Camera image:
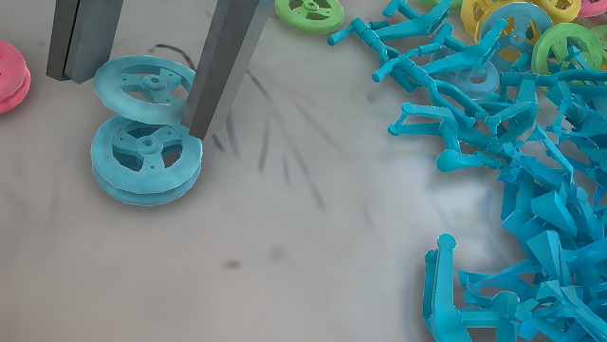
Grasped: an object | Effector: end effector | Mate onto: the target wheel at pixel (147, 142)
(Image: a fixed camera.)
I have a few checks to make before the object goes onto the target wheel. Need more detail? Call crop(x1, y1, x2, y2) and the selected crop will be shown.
crop(70, 30, 270, 230)
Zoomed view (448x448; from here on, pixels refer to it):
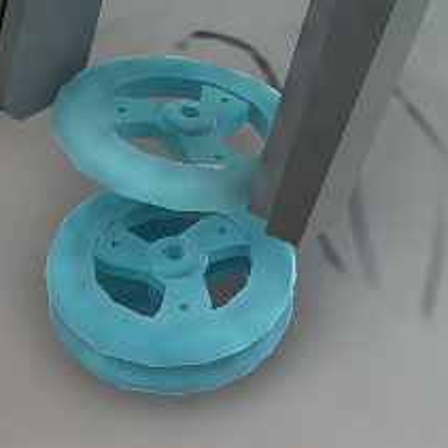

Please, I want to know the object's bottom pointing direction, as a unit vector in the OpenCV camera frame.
[-0.29, 0.75, 0.59]

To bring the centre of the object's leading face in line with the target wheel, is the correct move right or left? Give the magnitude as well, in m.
Left, 0.0020 m

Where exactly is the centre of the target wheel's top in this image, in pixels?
(173, 252)

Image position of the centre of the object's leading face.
(185, 146)

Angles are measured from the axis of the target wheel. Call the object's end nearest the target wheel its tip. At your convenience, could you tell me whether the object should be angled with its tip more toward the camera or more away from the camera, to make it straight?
Away

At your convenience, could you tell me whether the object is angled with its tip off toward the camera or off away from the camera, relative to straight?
Toward

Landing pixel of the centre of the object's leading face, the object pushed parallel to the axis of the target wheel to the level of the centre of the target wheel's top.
(188, 209)

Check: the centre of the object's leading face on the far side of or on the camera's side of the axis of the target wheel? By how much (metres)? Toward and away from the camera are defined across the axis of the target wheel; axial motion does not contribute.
Far side, 0.0074 m

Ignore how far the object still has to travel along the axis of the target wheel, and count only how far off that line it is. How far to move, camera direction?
7.4 mm toward the camera.

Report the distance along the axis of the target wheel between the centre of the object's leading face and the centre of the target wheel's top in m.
0.0112 m

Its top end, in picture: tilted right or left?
right

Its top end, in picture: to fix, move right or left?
left

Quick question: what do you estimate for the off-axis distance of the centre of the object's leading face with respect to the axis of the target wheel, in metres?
0.0077 m
